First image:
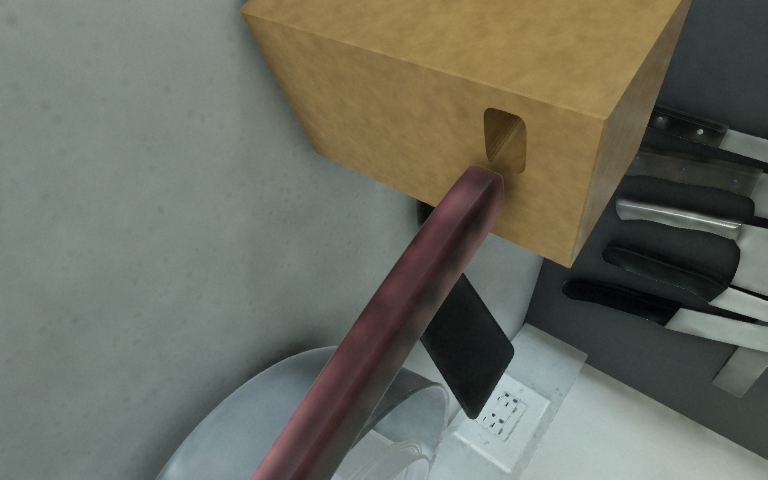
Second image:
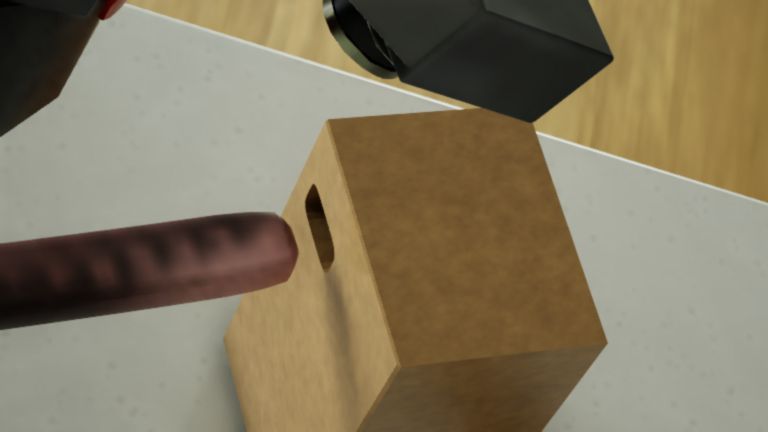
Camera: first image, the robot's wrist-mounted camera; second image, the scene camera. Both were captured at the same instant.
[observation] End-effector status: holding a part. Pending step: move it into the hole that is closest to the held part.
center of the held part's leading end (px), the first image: (492, 179)
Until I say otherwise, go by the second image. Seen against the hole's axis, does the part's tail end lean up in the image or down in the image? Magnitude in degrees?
down, 4°
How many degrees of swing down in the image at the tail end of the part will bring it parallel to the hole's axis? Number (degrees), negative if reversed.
-4
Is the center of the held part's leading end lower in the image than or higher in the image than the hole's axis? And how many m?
lower, 0.003 m
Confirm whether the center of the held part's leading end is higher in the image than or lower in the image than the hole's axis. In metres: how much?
lower, 0.003 m
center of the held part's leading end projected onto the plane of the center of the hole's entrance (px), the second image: (325, 240)
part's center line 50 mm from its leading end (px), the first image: (371, 354)
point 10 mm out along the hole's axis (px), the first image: (483, 172)
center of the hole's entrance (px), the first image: (504, 142)
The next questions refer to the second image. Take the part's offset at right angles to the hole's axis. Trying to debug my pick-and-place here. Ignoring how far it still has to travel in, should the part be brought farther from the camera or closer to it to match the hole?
Farther
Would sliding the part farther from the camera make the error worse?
No
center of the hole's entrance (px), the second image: (319, 228)
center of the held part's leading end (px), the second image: (292, 243)
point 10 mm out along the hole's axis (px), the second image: (279, 232)
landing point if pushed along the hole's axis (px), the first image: (509, 154)
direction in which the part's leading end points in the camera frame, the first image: [0.58, -0.79, 0.22]
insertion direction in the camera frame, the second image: [0.93, -0.08, 0.37]
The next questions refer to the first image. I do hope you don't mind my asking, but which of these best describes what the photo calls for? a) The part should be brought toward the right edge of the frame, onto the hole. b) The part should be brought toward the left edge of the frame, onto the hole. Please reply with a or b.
b
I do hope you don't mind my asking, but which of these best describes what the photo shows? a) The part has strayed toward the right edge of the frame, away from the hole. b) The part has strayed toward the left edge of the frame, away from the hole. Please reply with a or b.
a
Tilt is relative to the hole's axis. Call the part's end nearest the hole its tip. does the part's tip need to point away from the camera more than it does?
yes
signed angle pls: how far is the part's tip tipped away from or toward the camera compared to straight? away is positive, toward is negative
-4°
